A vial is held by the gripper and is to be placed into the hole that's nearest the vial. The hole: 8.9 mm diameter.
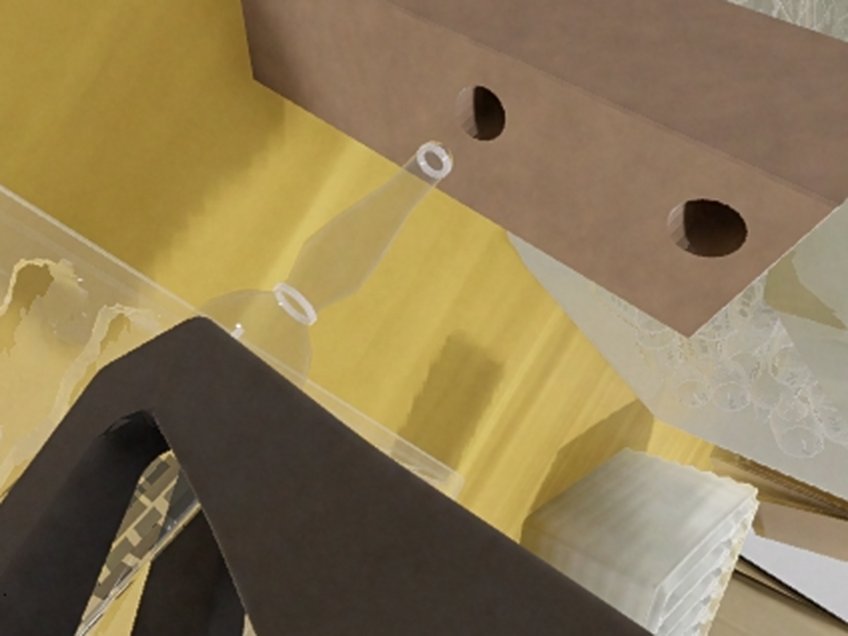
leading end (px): [446, 147]
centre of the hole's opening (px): [479, 114]
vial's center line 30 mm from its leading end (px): [305, 293]
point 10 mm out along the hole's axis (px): [437, 151]
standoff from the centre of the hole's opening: 11.7 mm
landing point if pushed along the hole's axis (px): [498, 102]
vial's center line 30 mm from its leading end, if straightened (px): [294, 280]
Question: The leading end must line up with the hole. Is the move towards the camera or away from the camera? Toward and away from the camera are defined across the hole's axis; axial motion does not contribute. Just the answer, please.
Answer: away
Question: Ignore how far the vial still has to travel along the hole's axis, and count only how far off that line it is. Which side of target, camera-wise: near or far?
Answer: Near.
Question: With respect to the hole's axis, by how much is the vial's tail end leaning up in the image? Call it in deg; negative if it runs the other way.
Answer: -4
